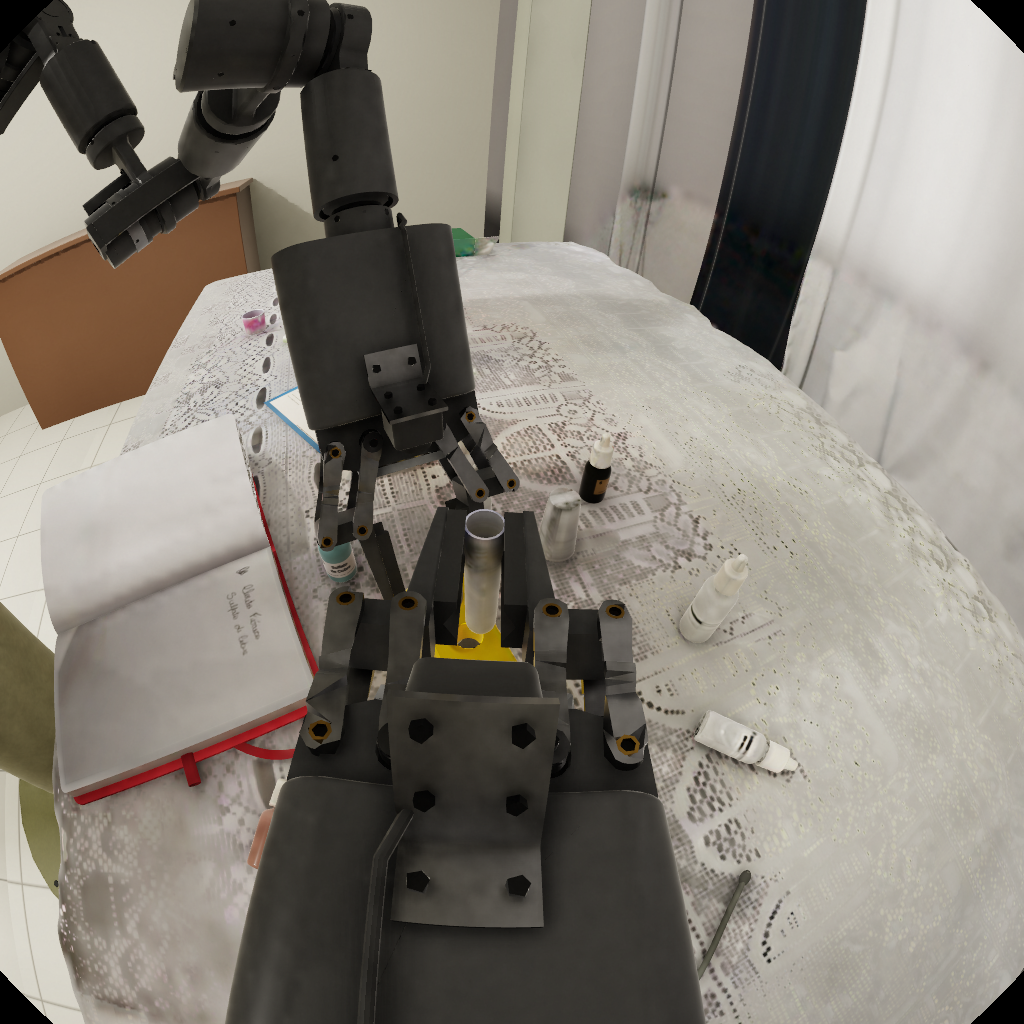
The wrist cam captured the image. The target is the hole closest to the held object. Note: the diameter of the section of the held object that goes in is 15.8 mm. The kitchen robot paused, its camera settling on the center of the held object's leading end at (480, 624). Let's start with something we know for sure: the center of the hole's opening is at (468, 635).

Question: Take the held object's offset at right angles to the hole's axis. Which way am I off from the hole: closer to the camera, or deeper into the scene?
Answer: Closer to the camera.
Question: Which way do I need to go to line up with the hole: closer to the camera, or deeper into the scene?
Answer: Deeper into the scene.
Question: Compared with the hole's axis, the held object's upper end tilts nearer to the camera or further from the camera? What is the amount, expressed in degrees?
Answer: Further, 1.4 degrees
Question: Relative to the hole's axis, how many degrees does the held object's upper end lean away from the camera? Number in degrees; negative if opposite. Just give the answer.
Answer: 1.4
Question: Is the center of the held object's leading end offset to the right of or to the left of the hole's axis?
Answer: Right
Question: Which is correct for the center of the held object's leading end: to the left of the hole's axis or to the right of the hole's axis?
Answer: Right
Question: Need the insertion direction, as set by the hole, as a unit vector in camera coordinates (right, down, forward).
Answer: [-0.07, 0.69, 0.72]
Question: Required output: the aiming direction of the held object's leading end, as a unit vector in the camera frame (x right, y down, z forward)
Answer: [-0.08, 0.71, 0.70]
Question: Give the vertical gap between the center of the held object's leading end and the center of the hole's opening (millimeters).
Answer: 18 mm
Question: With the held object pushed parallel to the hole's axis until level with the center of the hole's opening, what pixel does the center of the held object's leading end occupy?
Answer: (479, 641)
